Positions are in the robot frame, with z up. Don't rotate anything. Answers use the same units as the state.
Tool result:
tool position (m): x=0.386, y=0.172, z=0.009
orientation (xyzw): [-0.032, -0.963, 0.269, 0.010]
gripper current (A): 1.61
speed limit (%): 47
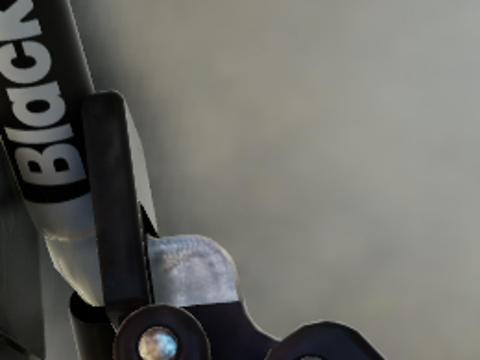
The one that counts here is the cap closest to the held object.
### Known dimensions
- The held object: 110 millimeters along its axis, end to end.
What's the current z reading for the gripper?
0.009

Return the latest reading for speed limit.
47%

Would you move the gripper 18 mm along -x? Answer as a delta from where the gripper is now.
x=-0.018, y=0.000, z=0.000
